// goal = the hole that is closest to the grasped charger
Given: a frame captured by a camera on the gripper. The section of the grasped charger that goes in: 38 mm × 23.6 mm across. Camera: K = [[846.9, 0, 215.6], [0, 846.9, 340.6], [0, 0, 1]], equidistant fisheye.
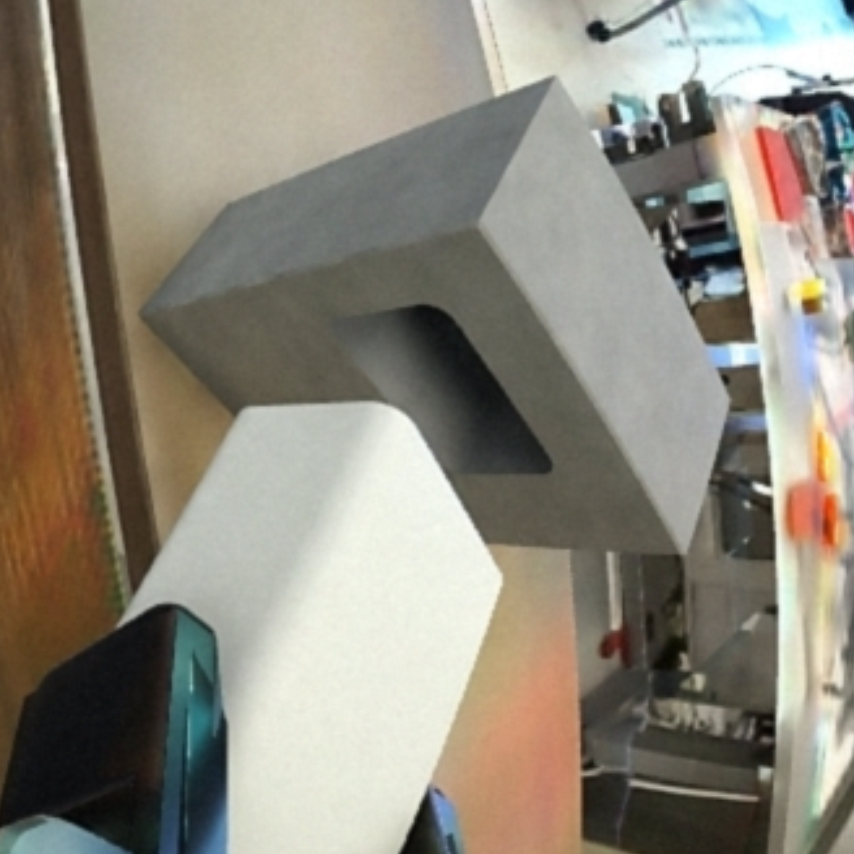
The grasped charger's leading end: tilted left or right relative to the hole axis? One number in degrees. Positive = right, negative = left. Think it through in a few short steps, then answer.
Leading end at (381, 500)
30 mm back along its center line: (280, 720)
If it were straight, that would be at (254, 711)
The difference has a component of 26.9 px right
At about 9.03 px/mm, that's 26.9 / 9.03 = 3.0 mm
Its rear end leans asin(3.0 / 30) = 6° that way, so its leading end points left
Answer: -6
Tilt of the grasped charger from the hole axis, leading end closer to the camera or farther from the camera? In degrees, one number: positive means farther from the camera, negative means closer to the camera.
+4
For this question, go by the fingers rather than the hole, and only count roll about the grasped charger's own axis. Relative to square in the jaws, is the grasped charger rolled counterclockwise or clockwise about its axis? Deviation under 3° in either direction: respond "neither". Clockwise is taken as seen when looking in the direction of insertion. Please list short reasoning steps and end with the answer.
Across its leading end, its midline runs from (306, 496) to (465, 503)
Square in the fingers, that would run from (314, 506) to (457, 492)
So it's rolled about 10° clockwise
Answer: Clockwise
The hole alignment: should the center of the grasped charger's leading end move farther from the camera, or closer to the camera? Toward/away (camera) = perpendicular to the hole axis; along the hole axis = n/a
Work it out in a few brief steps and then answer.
Leading end at (381, 500), hole at (444, 399)
Gap along the axis ≈ 30.3 mm
Pushed straight in, it lands at (475, 325)
Its miss has a component of 79.1 px closer to the camera
Scale that way ≈ 3.76 px/mm
Offset = 79.1 / 3.76 = 21.0 mm
Answer: Farther
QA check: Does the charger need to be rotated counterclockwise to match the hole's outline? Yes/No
Yes
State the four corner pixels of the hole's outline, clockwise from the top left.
(321, 322), (439, 299), (563, 474), (447, 474)
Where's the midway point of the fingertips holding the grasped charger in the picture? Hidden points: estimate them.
(264, 731)
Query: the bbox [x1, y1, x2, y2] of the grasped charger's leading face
[229, 396, 515, 585]
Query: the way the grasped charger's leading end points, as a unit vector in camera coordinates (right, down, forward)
[0.44, -0.72, 0.54]
